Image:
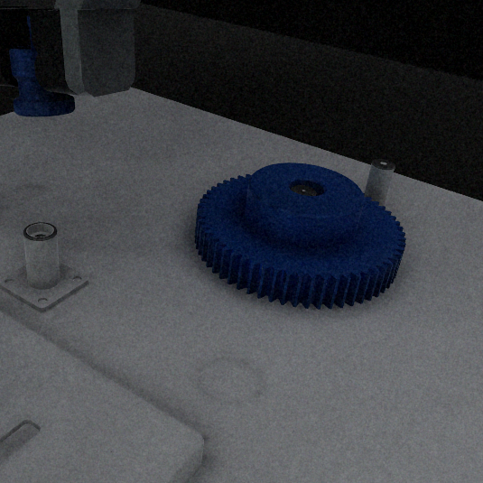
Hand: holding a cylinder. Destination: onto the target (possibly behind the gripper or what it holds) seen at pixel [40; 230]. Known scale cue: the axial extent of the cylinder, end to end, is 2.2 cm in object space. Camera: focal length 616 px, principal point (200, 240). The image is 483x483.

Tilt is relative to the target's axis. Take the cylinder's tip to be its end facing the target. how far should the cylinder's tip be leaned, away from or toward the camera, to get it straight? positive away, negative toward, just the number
+11°
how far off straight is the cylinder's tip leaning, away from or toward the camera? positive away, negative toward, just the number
-11°
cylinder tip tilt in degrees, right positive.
3
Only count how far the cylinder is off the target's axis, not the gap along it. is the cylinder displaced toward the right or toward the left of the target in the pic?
toward the right
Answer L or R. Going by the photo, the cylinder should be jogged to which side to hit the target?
L
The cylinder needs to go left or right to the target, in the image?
Left
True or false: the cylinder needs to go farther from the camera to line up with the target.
False
